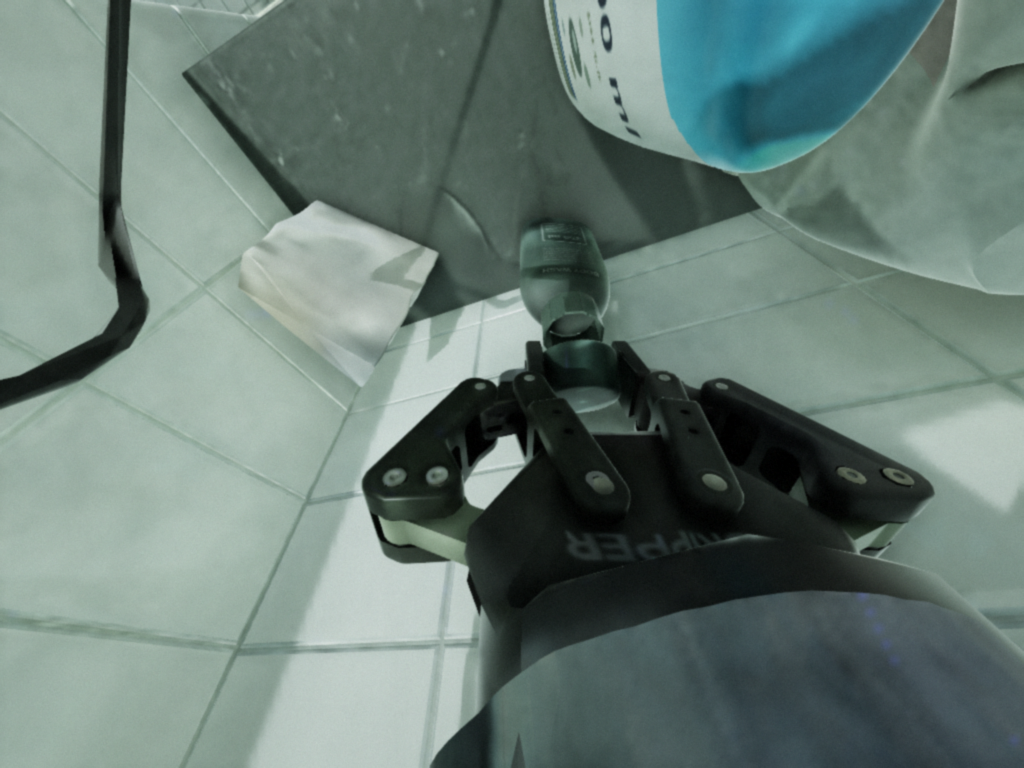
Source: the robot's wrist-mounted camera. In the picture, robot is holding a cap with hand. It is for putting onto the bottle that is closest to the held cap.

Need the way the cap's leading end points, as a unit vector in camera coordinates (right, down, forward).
[0.00, -0.90, 0.43]
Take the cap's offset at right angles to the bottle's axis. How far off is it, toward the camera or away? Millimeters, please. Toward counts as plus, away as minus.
+1.8 mm
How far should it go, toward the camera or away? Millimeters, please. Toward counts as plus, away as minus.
-1.8 mm
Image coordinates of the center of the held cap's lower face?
[576, 357]
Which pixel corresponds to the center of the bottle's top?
[573, 336]
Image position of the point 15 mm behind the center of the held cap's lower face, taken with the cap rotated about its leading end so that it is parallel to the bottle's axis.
[580, 378]
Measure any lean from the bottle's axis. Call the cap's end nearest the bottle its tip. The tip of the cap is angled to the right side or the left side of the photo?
It is angled to the right side.
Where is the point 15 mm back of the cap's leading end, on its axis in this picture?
[579, 384]
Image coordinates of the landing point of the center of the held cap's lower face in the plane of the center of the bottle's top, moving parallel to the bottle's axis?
[571, 334]
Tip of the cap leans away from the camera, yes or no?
No
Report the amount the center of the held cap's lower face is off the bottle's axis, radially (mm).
1.8
